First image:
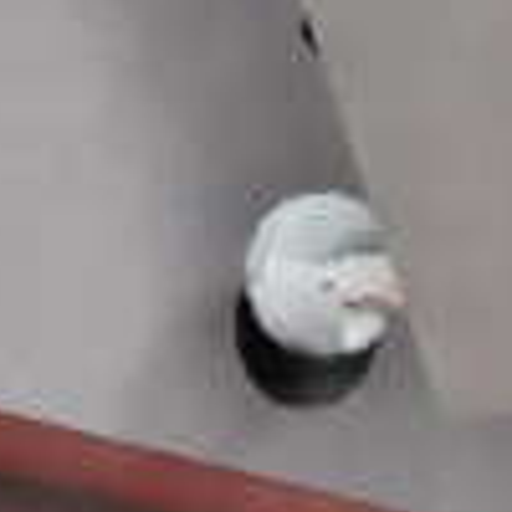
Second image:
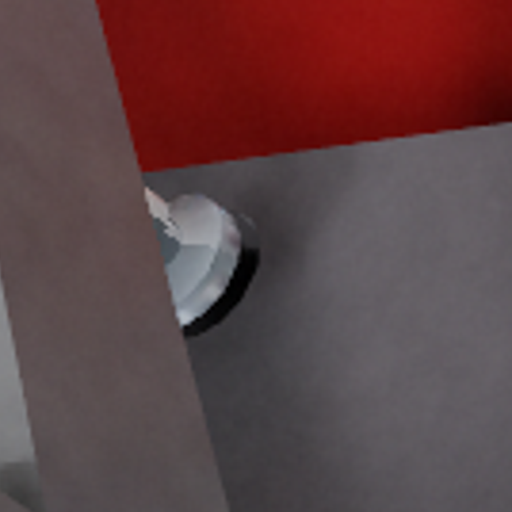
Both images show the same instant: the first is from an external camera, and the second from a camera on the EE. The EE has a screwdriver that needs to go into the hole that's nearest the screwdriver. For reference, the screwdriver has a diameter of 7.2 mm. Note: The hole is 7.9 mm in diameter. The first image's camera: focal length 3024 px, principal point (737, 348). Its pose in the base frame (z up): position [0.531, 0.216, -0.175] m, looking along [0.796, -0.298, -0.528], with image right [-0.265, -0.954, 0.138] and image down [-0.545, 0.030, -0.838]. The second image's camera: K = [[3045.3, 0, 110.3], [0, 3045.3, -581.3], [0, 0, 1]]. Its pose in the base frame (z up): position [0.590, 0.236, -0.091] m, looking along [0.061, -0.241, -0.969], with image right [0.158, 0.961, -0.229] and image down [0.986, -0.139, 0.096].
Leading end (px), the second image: (192, 272)
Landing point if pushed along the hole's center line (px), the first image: (275, 279)
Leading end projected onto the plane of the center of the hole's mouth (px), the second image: (224, 298)
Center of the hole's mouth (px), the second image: (203, 274)
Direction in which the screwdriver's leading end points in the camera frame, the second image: [0.64, 0.63, 0.44]
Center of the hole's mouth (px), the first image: (307, 325)
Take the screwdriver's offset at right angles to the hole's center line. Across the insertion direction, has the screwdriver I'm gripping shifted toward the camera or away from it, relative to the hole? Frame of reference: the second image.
It has shifted toward the camera.
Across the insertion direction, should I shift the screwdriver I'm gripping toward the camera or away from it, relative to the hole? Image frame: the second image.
I should shift it away from the camera.
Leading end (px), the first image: (308, 276)
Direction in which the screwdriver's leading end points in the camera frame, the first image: [-0.67, 0.03, 0.74]
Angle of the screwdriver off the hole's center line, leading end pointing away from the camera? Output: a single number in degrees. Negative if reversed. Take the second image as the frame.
0
